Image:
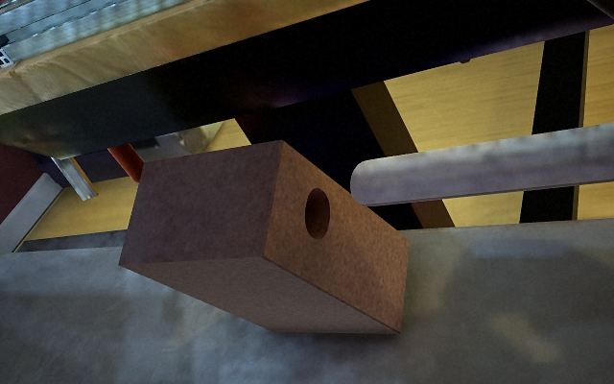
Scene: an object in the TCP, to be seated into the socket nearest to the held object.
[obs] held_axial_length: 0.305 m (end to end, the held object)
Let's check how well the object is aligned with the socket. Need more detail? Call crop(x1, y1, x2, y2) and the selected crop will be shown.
crop(250, 50, 490, 290)
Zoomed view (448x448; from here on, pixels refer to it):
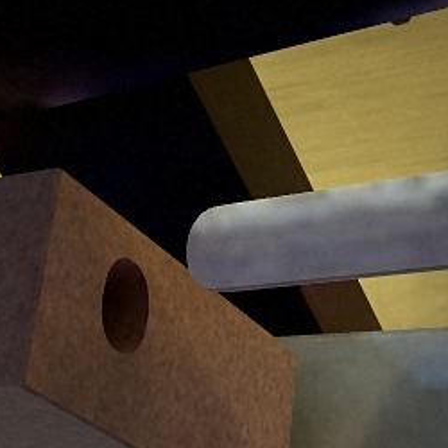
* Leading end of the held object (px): (196, 252)
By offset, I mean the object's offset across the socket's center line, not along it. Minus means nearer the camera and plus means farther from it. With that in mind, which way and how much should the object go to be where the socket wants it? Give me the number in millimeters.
-0.8 mm
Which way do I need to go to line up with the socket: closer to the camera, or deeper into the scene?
Closer to the camera.
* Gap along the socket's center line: 11.1 mm
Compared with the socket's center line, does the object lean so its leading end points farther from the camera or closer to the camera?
Farther
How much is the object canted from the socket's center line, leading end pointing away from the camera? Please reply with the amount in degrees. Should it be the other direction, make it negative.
6
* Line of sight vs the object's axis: 55°
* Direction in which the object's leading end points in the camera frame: [-0.77, 0.10, 0.63]
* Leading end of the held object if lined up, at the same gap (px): (198, 299)
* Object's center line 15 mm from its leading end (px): (296, 239)
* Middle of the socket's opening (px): (125, 306)
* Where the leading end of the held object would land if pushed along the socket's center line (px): (124, 260)
